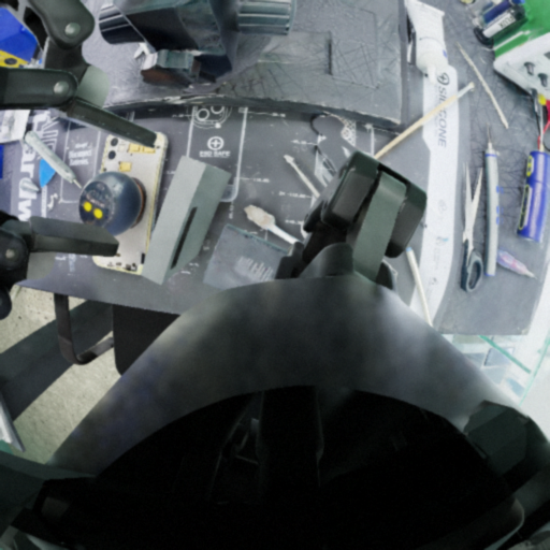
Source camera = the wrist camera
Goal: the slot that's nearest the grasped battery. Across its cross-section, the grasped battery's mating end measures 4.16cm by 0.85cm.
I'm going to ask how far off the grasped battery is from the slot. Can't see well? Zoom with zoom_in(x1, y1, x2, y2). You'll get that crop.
zoom_in(110, 160, 280, 330)
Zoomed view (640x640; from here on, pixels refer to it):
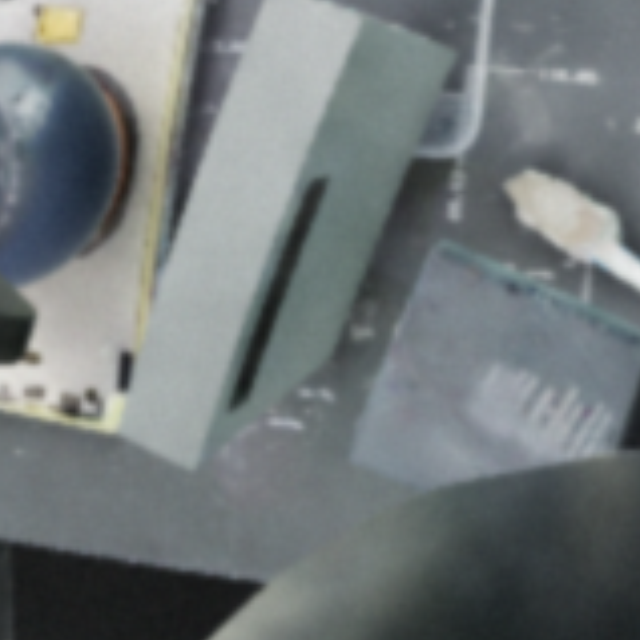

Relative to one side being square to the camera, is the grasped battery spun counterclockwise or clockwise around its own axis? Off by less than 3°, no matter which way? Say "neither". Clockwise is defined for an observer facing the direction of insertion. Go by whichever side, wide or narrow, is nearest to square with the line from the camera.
counterclockwise

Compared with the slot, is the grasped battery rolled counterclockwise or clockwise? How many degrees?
2° counterclockwise

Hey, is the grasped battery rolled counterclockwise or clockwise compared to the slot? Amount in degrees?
2° counterclockwise

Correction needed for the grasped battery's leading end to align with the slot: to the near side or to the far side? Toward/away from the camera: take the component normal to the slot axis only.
far side

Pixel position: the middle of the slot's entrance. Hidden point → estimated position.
x=275, y=296

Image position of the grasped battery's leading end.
x=387, y=350

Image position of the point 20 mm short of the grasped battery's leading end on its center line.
x=493, y=398

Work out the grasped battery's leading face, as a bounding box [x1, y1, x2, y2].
[340, 235, 437, 462]

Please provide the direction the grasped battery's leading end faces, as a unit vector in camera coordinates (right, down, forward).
[-0.91, -0.41, -0.12]

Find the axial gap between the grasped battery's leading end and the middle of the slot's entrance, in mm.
26.9

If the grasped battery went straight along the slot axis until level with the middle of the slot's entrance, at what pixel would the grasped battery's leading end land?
x=249, y=287

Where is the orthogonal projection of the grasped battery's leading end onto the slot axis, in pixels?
x=400, y=353
